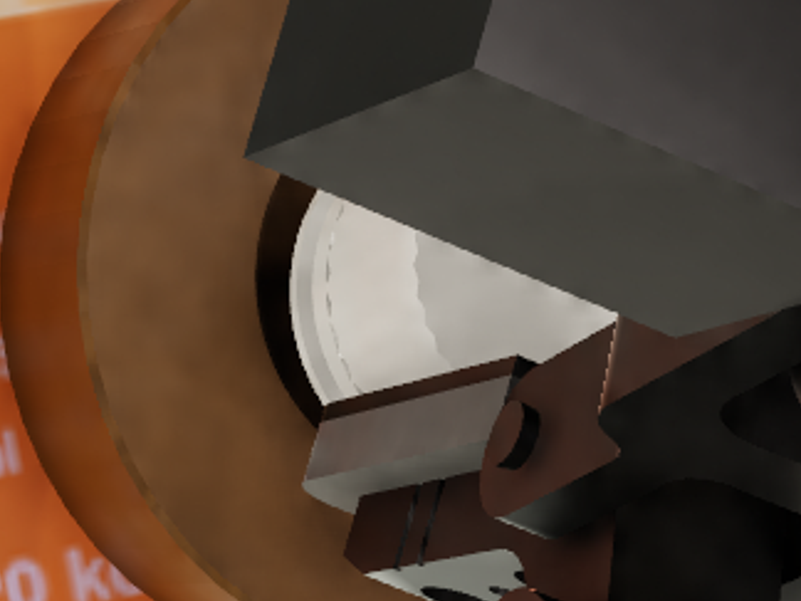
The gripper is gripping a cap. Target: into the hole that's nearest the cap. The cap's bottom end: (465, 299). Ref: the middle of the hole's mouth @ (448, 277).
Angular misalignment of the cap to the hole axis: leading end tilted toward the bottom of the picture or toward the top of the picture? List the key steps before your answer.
Leading end at (465, 299)
10 mm back along its center line: (519, 282)
If it were straight, that would be at (516, 293)
The difference has a component of 10.9 px toward the top of the picture
At about 12.47 px/mm, that's 10.9 / 12.47 = 0.9 mm
Its back end leans asin(0.9 / 10) = 5° that way, so its leading end points toward the bottom of the picture
Final answer: down
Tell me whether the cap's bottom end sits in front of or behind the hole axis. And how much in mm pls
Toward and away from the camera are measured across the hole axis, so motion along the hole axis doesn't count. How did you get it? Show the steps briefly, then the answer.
Leading end at (465, 299), hole at (448, 277)
Gap along the axis ≈ 2.2 mm
Pushed straight in, it lands at (454, 300)
Its miss has a component of 3.5 px away from the viewer
Scale that way ≈ 11.08 px/mm
Offset = 3.5 / 11.08 = 0.3 mm
Final answer: behind, 0.3 mm
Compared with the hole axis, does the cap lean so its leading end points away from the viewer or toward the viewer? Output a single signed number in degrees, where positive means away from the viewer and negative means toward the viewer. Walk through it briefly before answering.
If it were straight, the cap would be seen about 24° from end-on
It's seen about 27° from end-on
Its back end leans 27 - 24 = 3° away from the viewer, so its leading end points toward the viewer
Final answer: -3
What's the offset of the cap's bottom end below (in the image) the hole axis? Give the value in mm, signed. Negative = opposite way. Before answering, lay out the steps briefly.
Leading end at (465, 299), hole at (448, 277)
Gap along the axis ≈ 2.2 mm
Pushed straight in, it lands at (454, 300)
Its miss has a component of 23.6 px toward the bottom of the picture
Scale that way ≈ 12.15 px/mm
Offset = 23.6 / 12.15 = 1.9 mm
Final answer: 1.9
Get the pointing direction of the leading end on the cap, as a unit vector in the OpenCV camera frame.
[-0.40, 0.14, 0.91]
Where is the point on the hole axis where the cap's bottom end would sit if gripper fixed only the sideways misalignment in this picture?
(459, 276)
